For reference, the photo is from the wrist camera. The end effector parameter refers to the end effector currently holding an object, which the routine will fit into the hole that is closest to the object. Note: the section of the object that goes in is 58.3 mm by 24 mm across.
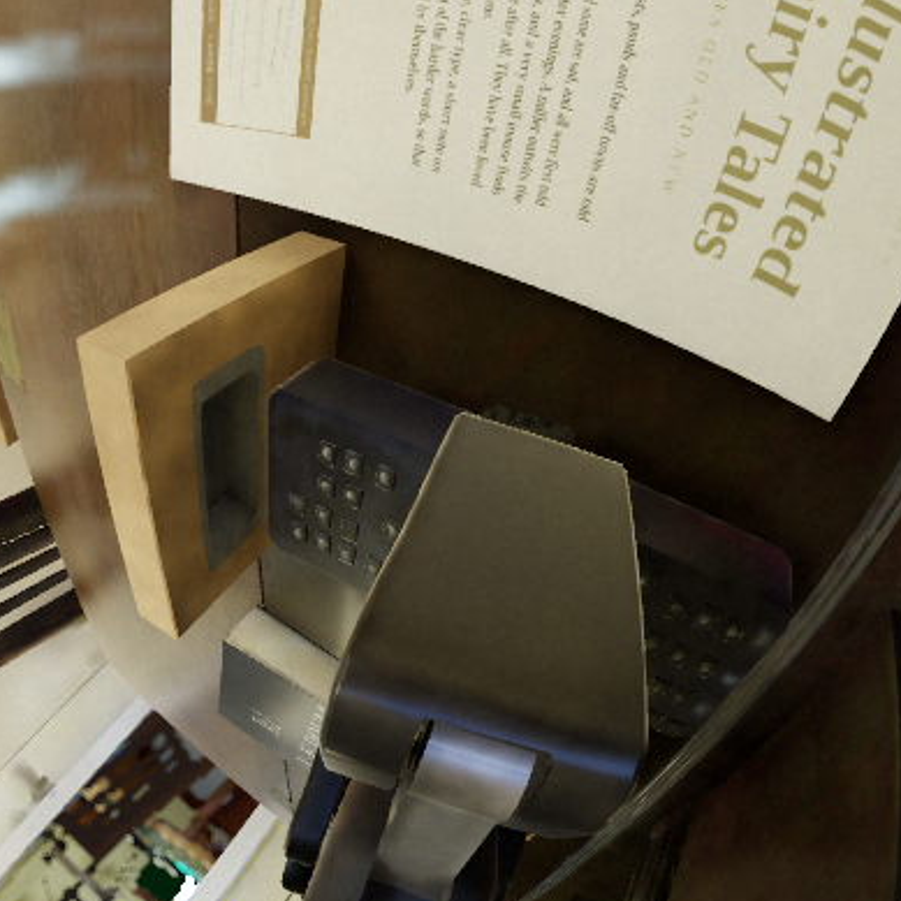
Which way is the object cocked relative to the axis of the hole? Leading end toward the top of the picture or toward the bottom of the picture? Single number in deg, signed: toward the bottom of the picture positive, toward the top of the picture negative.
1.3

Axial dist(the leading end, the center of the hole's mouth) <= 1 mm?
no
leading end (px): (288, 452)
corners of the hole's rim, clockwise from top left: (198, 405), (258, 363), (259, 512), (212, 557)
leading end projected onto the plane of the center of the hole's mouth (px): (245, 431)
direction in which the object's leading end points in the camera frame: [-0.88, -0.40, 0.27]
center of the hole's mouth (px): (232, 466)
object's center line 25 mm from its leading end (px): (365, 487)
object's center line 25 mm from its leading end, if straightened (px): (364, 489)

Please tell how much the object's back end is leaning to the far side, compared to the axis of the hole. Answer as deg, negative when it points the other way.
0.3
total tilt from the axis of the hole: 1.3°
